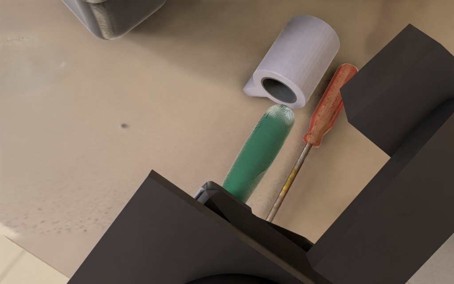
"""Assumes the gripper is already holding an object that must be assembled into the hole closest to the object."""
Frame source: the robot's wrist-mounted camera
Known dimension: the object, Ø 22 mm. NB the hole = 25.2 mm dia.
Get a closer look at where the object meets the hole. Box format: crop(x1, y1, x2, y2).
crop(210, 60, 370, 220)
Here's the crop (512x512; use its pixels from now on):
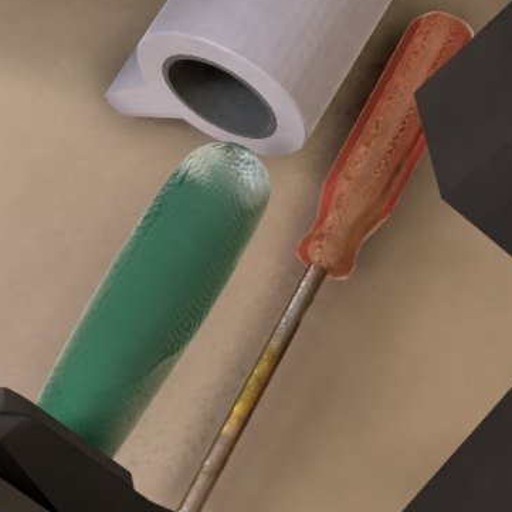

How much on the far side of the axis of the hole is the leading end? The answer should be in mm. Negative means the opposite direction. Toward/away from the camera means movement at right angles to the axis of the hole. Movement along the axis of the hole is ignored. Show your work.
Leading end at (244, 153), hole at (218, 98)
Gap along the axis ≈ 7.7 mm
Pushed straight in, it lands at (262, 124)
Its miss has a component of 0.2 px further from the camera
Scale that way ≈ 2.0 px/mm
Offset = 0.2 / 2.0 = 0.1 mm
Answer: 0.1

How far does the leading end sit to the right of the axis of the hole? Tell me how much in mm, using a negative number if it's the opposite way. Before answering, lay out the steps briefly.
Leading end at (244, 153), hole at (218, 98)
Gap along the axis ≈ 7.7 mm
Pushed straight in, it lands at (262, 124)
Its miss has a component of 51.1 px to the right
Scale that way ≈ 4.72 px/mm
Offset = 51.1 / 4.72 = 10.8 mm
Answer: 10.8

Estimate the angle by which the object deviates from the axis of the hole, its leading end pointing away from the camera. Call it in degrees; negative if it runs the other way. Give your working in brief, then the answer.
If it were straight, the object would be seen about 67° from end-on
It's seen about 62° from end-on
Its back end leans 67 - 62 = 5° nearer to the camera, so its leading end points further from the camera
Answer: 5

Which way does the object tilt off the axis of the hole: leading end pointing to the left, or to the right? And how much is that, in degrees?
0 degrees
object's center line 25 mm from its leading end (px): (186, 247)
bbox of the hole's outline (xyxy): [167, 59, 270, 134]
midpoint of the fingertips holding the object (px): (31, 485)
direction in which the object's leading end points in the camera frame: [0.53, -0.80, 0.30]
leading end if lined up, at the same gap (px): (200, 126)
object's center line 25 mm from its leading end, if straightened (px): (184, 250)
